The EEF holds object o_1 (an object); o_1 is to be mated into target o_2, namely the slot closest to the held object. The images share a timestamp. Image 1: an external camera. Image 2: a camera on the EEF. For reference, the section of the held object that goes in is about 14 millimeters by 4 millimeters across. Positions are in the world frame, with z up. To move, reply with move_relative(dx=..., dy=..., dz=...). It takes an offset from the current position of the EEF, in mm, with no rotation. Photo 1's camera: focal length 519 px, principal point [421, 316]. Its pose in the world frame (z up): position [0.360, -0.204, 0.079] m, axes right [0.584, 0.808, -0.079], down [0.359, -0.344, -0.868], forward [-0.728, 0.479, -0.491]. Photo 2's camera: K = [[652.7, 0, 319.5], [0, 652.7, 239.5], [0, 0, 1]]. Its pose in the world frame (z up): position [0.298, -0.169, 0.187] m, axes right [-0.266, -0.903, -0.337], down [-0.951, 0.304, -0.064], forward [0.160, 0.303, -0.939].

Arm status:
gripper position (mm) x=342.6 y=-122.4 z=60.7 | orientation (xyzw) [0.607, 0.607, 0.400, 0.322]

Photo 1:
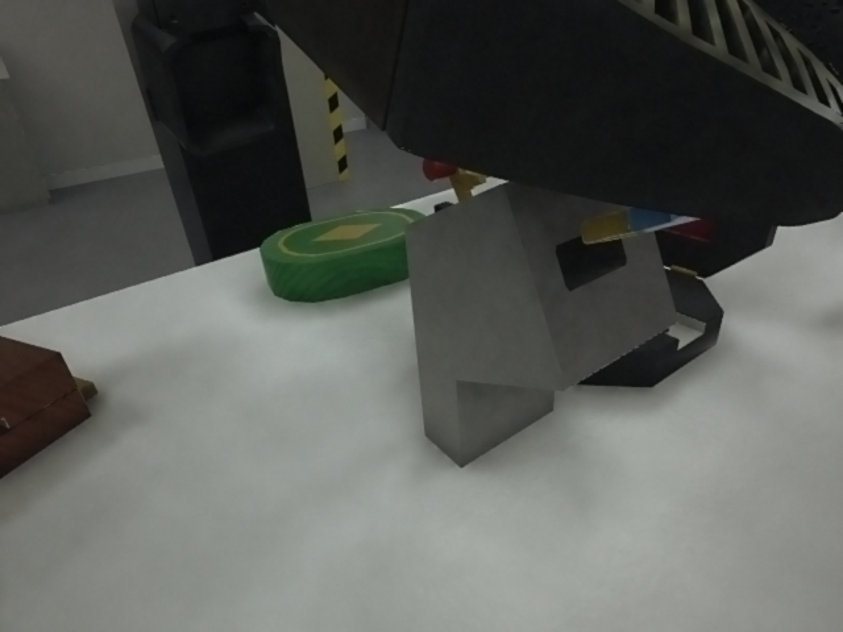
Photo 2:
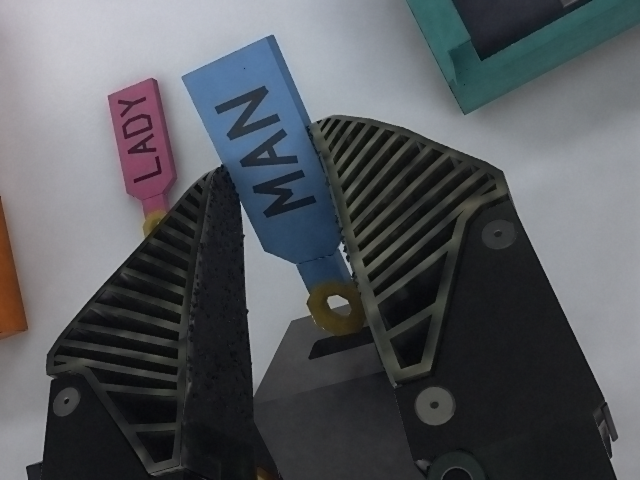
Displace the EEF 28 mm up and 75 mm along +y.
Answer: move_relative(dx=0.0, dy=75.0, dz=28.0)
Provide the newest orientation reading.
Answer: [0.607, 0.607, 0.400, 0.322]
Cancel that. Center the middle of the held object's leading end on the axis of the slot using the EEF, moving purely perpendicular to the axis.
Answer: move_relative(dx=2.1, dy=3.6, dz=-4.5)
